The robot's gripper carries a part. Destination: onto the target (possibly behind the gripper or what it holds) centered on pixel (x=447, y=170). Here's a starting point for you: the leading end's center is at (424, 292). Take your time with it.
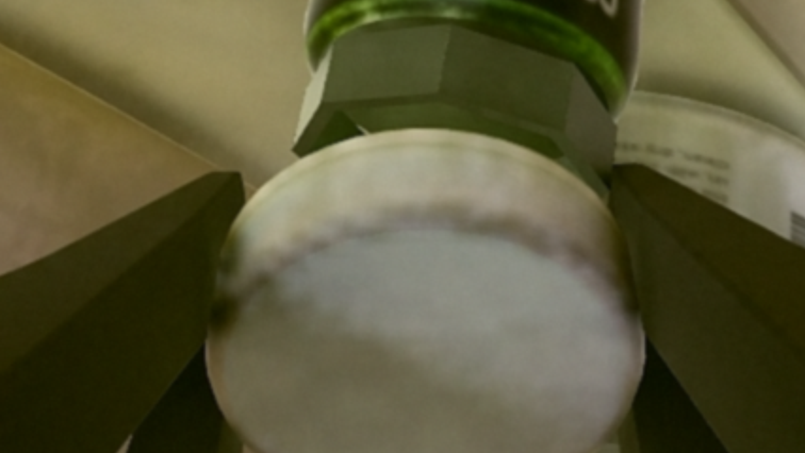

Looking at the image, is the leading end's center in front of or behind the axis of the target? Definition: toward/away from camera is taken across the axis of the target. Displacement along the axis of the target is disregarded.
In front
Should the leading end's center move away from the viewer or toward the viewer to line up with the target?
Away
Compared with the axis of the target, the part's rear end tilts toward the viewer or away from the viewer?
Toward
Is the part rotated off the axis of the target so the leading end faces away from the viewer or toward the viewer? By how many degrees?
27° away
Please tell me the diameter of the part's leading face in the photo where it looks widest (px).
415
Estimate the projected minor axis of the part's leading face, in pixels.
303
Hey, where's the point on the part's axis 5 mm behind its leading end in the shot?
(425, 339)
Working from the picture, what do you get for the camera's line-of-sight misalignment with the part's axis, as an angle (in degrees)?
44
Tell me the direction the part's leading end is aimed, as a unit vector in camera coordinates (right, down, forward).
[0.00, -0.60, 0.80]
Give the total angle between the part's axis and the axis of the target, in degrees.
28
